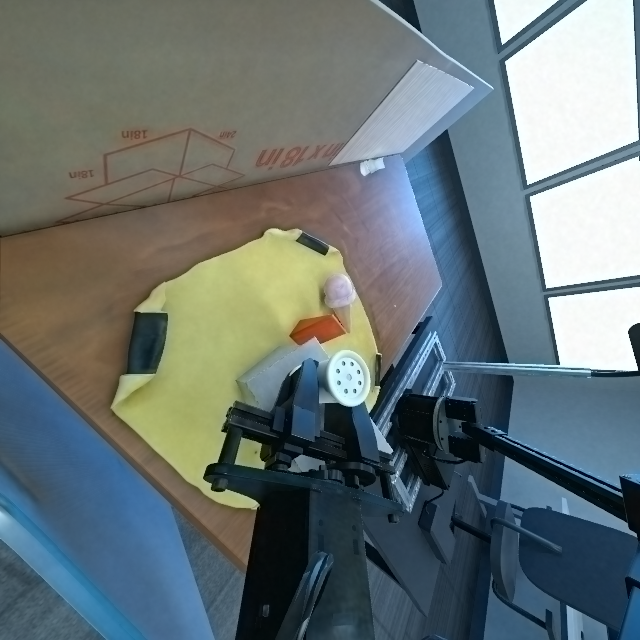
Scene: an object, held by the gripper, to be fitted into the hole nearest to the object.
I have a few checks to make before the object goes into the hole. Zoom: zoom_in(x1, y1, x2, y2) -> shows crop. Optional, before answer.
zoom_in(260, 340, 360, 440)
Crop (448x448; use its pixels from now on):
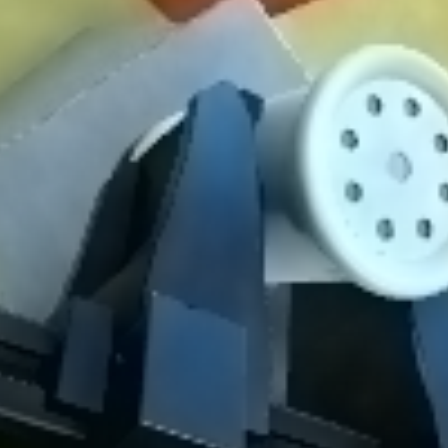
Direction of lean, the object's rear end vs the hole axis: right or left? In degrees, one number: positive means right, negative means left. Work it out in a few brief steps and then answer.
Leading end at [206, 204]
30 mm back along its center line: [313, 183]
If it were straight, that would be at [244, 201]
The difference has a component of 72.6 px right
At about 7.25 px/mm, that's 72.6 / 7.25 = 10.0 mm
Its rear end leans asin(10.0 / 30) = 19° that way, so its leading end points left
Answer: 19
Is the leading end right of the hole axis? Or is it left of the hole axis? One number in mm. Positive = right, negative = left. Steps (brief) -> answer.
Leading end at [206, 204], hole at [203, 216]
Gap along the axis ≈ 7.3 mm
Pushed straight in, it lands at [198, 204]
Its miss has a component of 4.5 px left
Scale that way ≈ 5.95 px/mm
Offset = 4.5 / 5.95 = 0.8 mm
Answer: -0.8
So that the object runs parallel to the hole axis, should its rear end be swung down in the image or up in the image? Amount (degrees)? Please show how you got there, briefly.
Leading end at [206, 204]
30 mm back along its center line: [313, 183]
If it were straight, that would be at [244, 201]
The difference has a component of 19.2 px up in the image
At about 7.74 px/mm, that's 19.2 / 7.74 = 2.5 mm
Its rear end leans asin(2.5 / 30) = 5° that way, so its leading end points down in the image
Answer: down, 5 degrees
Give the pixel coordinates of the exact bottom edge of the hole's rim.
[201, 324]
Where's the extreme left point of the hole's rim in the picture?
[101, 216]
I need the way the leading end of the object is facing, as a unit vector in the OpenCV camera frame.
[-0.54, 0.32, 0.78]
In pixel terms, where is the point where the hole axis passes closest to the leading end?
[210, 216]
